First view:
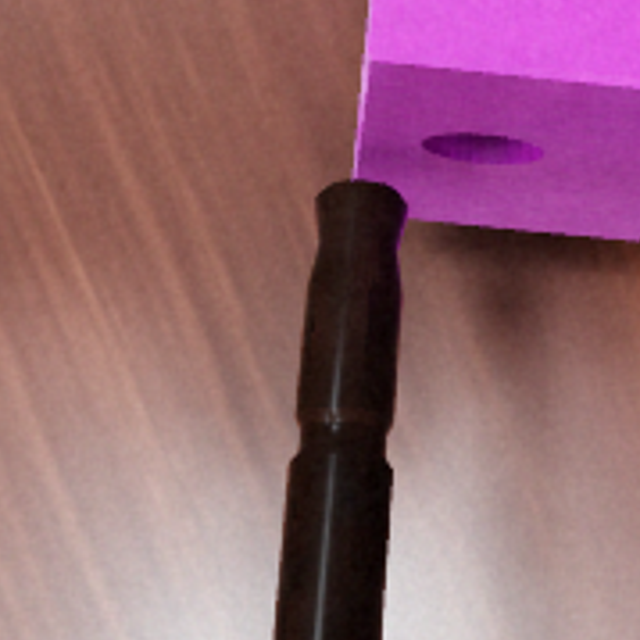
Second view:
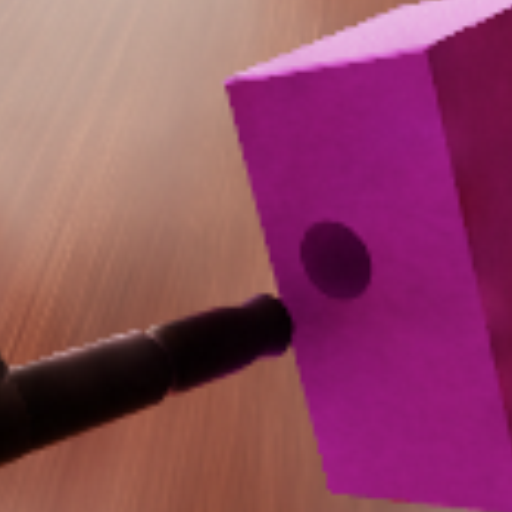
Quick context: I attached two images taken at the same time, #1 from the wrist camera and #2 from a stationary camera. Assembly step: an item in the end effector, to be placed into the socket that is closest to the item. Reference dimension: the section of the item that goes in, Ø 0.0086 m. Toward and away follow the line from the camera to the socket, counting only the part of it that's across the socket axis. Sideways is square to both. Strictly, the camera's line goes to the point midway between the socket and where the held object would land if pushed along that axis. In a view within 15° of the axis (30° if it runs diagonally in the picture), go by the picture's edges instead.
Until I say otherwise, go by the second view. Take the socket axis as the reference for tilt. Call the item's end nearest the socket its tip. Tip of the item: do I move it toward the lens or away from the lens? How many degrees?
Toward the lens, 5°

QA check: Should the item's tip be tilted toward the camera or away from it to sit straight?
The tip should be tilted 5° toward the camera.

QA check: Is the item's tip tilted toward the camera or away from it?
The tip is tilted 5° away from the camera.

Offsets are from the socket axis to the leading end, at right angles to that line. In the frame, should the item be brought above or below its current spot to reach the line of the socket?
Above

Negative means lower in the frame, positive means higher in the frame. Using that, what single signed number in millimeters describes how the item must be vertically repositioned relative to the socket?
+2.1 mm

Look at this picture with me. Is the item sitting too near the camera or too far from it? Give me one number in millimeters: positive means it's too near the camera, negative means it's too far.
-11.5 mm

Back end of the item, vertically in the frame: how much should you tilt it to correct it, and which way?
9°, down

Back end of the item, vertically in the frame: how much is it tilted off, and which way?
9°, up

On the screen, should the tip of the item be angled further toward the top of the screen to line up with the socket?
Yes
